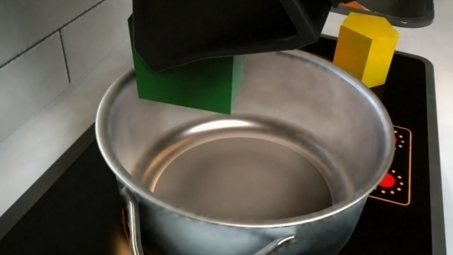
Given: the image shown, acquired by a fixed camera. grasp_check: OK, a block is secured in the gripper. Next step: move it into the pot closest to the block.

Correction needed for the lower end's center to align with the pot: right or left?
right
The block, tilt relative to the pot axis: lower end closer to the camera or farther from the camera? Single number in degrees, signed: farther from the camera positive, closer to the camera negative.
7
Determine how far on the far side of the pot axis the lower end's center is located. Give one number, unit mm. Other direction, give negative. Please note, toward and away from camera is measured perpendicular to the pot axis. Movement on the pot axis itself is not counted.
11.1
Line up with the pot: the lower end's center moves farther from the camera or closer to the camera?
closer
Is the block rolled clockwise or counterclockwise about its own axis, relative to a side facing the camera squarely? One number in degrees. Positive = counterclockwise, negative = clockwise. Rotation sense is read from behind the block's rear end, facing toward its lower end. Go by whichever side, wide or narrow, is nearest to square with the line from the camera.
-17
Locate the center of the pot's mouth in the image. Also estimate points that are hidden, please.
(253, 110)
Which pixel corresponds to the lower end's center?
(193, 85)
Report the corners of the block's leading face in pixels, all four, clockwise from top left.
(160, 59), (243, 74), (230, 115), (138, 98)
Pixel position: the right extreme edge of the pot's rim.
(384, 116)
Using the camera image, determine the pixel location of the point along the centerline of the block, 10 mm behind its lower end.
(193, 67)
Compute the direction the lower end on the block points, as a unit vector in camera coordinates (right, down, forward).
[-0.15, 0.70, 0.69]
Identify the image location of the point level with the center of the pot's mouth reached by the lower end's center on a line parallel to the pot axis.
(193, 92)
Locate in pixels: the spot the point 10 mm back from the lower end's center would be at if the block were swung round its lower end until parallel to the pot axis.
(193, 65)
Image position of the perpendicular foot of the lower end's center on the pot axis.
(254, 104)
